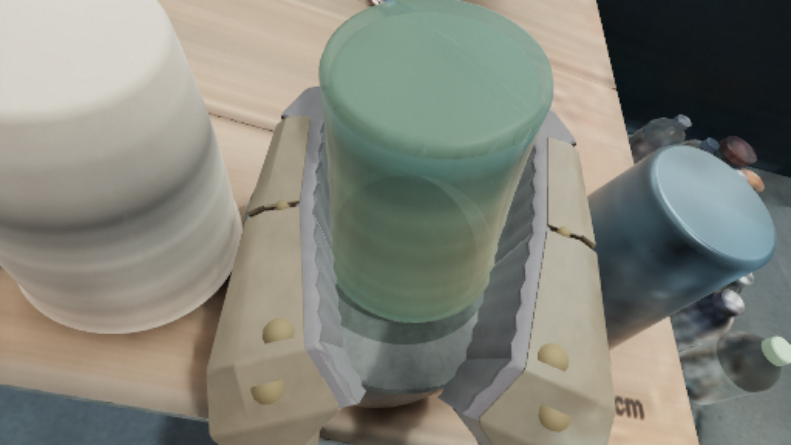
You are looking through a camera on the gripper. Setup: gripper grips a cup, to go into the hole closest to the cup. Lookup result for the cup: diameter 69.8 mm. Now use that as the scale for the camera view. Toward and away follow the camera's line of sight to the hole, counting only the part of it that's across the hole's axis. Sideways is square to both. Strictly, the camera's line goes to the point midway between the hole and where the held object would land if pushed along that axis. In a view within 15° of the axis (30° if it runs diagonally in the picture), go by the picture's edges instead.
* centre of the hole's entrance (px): [396, 237]
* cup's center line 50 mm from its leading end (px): [423, 157]
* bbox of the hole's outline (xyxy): [308, 167, 476, 323]
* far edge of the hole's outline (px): [432, 182]
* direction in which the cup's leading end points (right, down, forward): [-0.04, 0.53, 0.85]
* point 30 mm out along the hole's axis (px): [419, 200]
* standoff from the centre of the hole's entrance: 9.5 mm
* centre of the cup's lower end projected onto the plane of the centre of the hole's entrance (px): [404, 249]
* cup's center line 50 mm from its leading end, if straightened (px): [461, 165]

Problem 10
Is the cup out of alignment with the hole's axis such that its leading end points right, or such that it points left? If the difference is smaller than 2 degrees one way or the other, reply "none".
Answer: right

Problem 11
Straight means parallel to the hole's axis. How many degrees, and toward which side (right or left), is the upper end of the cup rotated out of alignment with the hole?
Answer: 12.6° to the left

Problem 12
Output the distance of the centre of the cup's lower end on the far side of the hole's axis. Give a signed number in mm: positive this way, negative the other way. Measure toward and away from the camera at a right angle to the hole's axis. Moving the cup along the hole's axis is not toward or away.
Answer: -2.9

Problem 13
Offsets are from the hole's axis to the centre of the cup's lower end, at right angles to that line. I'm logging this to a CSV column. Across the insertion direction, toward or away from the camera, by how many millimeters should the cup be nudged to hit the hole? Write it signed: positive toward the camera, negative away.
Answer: -2.9
